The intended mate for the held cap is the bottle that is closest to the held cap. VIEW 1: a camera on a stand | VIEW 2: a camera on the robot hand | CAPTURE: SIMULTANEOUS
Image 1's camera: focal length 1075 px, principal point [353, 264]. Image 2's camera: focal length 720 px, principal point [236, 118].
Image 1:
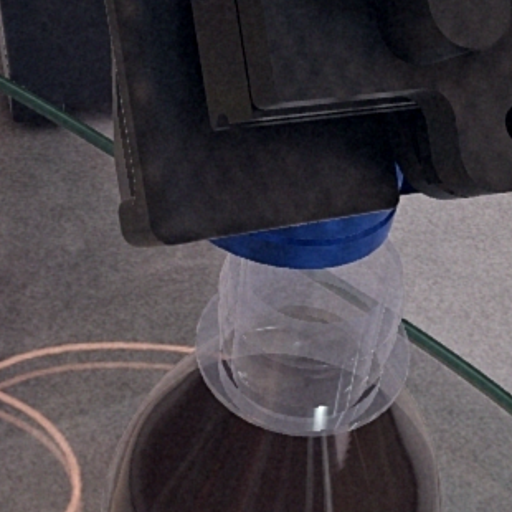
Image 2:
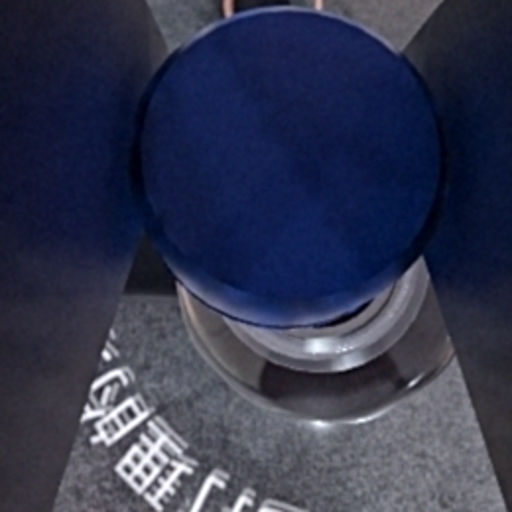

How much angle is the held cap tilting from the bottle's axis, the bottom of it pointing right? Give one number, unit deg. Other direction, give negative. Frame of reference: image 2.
-7

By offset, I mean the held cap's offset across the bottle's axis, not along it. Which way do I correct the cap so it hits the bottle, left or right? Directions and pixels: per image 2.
right

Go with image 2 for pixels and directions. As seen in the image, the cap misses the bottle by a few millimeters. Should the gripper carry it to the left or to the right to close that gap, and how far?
To the right, 3 mm

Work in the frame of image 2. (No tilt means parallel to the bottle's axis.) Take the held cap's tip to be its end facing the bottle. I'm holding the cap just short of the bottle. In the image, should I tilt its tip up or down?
Up

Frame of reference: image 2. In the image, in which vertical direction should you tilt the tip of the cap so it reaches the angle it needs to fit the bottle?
Up

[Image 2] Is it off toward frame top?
Yes
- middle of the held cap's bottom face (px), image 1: [283, 197]
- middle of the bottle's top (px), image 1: [317, 265]
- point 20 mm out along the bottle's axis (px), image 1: [335, 158]
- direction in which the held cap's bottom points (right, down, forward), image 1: [-0.20, 0.77, 0.60]
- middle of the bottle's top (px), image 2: [311, 248]
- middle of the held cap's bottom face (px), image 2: [280, 190]
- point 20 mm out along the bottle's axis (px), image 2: [304, 238]
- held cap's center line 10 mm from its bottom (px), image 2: [284, 170]
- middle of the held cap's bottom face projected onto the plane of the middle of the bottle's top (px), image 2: [285, 199]
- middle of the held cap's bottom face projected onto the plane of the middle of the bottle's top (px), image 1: [277, 242]

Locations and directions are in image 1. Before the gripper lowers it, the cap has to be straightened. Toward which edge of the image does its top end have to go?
Left

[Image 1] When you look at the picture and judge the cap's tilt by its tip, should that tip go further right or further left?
The tip should go further right.

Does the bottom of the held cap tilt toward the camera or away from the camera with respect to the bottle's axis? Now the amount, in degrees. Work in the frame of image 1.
toward, 8°
